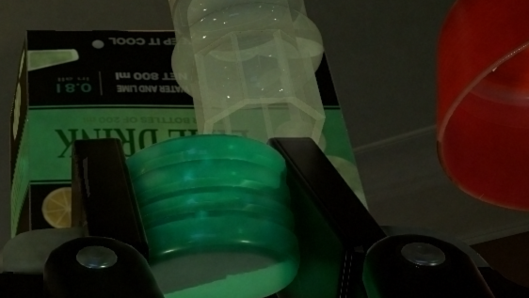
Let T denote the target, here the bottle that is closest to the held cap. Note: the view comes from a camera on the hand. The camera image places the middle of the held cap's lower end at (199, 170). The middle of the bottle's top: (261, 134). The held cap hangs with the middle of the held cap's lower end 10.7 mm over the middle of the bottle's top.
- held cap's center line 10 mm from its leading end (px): (206, 232)
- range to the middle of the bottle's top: 17.8 cm
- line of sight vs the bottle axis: 55°
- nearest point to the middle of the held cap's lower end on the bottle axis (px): (272, 189)
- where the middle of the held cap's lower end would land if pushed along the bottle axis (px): (191, 114)
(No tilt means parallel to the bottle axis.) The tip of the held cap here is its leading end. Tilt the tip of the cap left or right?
Left
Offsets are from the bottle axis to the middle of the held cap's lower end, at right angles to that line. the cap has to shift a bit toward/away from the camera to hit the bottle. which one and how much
away, 8.1 mm
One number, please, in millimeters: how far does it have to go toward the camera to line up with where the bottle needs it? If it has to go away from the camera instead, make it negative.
-8.1 mm
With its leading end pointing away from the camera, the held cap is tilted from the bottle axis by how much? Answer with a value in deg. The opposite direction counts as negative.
-8
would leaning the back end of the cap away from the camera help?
no
